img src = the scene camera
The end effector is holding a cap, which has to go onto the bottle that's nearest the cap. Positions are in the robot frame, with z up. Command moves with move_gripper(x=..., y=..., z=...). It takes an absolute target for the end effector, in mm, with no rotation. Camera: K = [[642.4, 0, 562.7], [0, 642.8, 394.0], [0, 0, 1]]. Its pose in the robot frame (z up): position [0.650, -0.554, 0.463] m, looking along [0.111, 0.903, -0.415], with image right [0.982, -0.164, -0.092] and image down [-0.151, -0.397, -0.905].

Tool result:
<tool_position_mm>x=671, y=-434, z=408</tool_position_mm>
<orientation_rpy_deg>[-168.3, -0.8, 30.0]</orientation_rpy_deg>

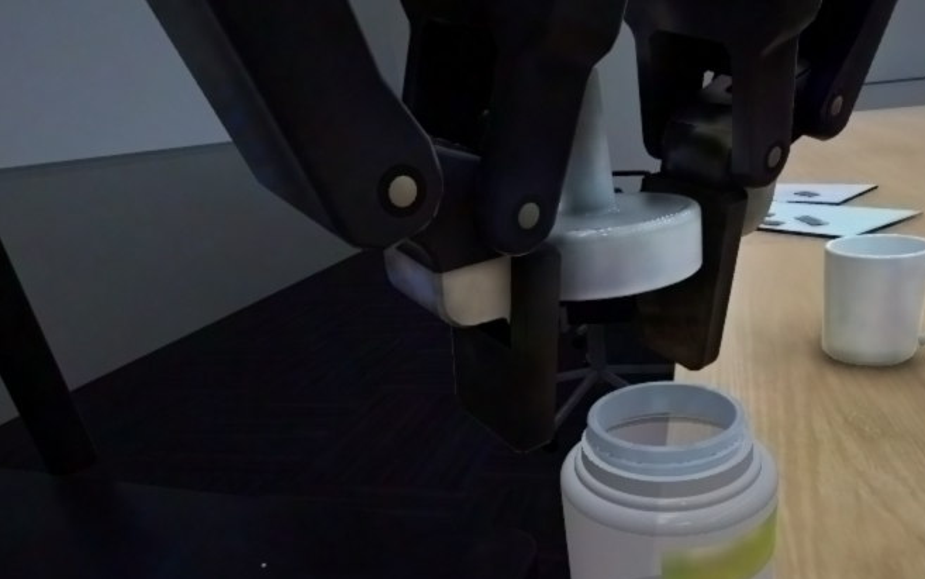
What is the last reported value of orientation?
[-168.3, -0.8, 30.0]
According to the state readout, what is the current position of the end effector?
x=671, y=-434, z=408
